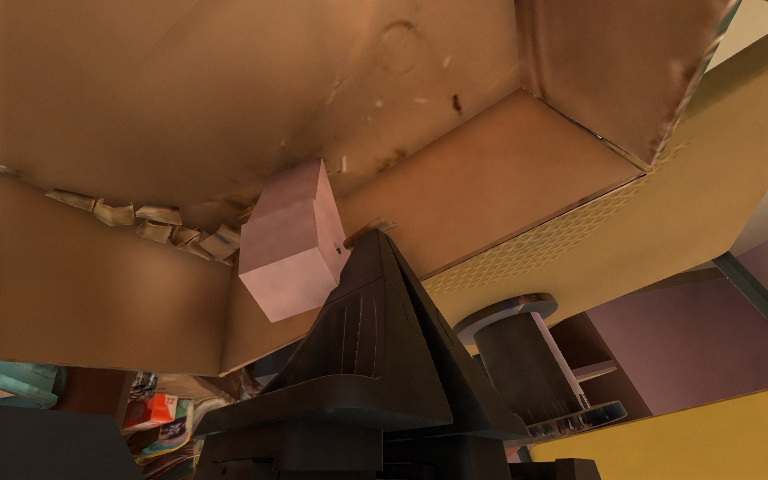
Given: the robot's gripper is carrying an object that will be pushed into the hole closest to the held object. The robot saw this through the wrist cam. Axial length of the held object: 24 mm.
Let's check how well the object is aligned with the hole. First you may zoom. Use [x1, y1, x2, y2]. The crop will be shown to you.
[300, 160, 420, 280]
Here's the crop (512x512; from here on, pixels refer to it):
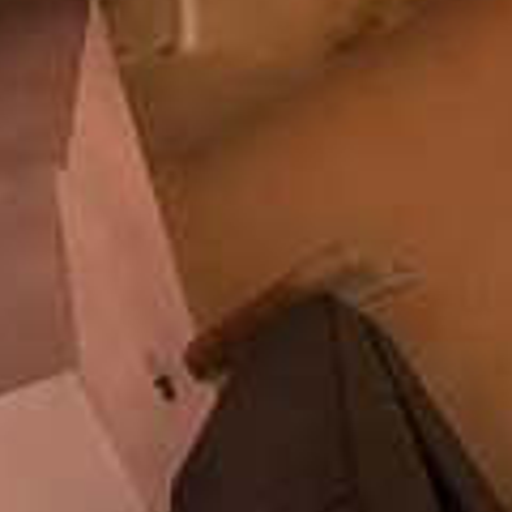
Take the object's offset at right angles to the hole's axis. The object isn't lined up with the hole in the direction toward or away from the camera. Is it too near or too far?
Too far
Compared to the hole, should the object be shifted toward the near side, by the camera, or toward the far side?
Toward the near side, 7.1 mm.
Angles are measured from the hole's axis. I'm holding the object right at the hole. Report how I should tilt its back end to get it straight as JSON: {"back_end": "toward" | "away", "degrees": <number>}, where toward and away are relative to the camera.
{"back_end": "away", "degrees": 8}
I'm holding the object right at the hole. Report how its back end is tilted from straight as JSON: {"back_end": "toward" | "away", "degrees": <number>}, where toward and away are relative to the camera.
{"back_end": "toward", "degrees": 8}
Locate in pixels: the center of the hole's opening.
(158, 374)
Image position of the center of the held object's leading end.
(190, 366)
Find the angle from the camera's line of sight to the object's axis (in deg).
69°
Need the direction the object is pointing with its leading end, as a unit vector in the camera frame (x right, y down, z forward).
[-0.87, 0.43, 0.23]
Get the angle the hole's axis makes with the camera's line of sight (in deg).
76°
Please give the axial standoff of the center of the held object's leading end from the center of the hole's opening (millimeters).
1.5 mm
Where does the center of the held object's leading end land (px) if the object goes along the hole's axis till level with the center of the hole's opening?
(176, 371)
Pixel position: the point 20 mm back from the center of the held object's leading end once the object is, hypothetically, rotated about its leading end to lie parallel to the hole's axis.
(380, 297)
